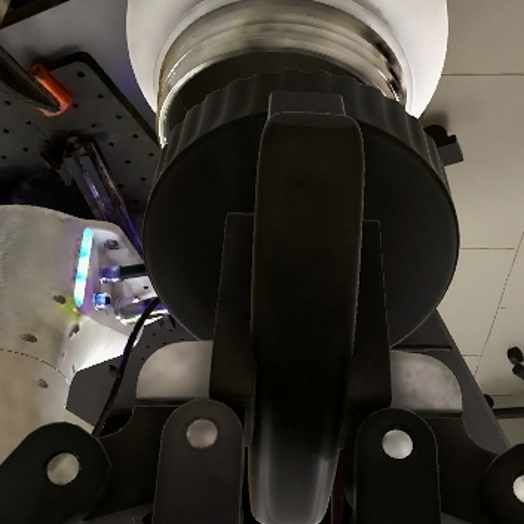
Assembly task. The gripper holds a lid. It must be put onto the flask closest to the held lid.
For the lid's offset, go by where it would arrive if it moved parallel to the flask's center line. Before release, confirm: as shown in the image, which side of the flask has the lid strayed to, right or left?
Right

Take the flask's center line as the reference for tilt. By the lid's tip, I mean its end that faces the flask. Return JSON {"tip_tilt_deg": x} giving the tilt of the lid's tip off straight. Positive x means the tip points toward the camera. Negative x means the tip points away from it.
{"tip_tilt_deg": -19}

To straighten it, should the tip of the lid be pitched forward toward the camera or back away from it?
The tip should be pitched forward toward the camera.
